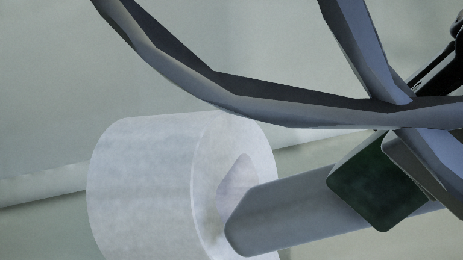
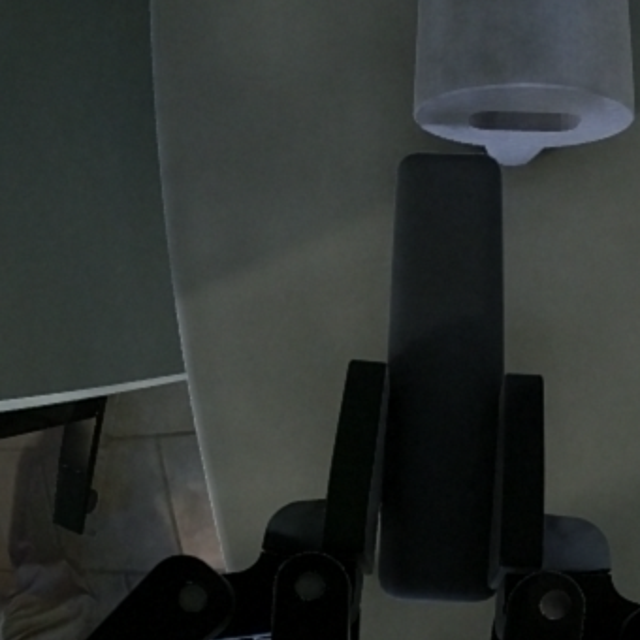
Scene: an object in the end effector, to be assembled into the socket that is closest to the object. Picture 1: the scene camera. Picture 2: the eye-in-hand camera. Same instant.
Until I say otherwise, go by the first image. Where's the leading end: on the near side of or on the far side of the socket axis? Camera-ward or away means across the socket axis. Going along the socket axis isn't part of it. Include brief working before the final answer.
The first image: leading end at [240, 224], socket at [237, 191]
The second image: leading end at [449, 158], socket at [524, 122]
Let g be the gap along the axis, d the offset away from the first image's camera, and s the offset downward in the first image
s ≈ 10.0 mm
In the first image it looks 0.3 mm out along the axis: 0.85 g + 0.53 d - 0.01 s = 0.3
In the second image it looks -17.1 mm across the axis (right is positive): 0.75 d - 0.66 s = -17.1
Solving: g = 9.2 mm, d = -14.0 mm
Final answer: near side

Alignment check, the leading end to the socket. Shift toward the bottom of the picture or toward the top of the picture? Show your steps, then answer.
Leading end at [240, 224], socket at [237, 191]
Gap along the axis ≈ 9.1 mm
Pushed straight in, it lands at [214, 225]
Its miss has a component of 32.7 px toward the bottom of the picture
Scale that way ≈ 3.26 px/mm
Offset = 32.7 / 3.26 = 10.0 mm
Final answer: up

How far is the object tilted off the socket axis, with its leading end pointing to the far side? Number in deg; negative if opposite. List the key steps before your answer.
If it were straight, the object would be seen about 58° from end-on
It's seen about 52° from end-on
Its back end leans 58 - 52 = 6° to the near side, so its leading end points to the far side
Final answer: 6

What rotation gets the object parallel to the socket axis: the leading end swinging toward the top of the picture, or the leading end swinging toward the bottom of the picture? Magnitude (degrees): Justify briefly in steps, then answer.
Leading end at [240, 224]
30 mm back along its center line: [320, 202]
If it were straight, that would be at [328, 221]
The difference has a component of 19.2 px toward the top of the picture
At about 3.48 px/mm, that's 19.2 / 3.48 = 5.5 mm
Its back end leans asin(5.5 / 30) = 11° that way, so its leading end points toward the bottom of the picture
Final answer: up, 11°
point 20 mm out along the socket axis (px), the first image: [293, 189]
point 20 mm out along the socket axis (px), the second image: [523, 207]
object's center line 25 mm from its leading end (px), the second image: [447, 263]
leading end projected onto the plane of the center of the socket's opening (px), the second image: [450, 119]

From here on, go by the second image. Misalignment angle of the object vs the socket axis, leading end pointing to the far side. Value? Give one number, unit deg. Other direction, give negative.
12

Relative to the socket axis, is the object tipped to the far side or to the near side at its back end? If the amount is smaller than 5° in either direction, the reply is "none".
near side
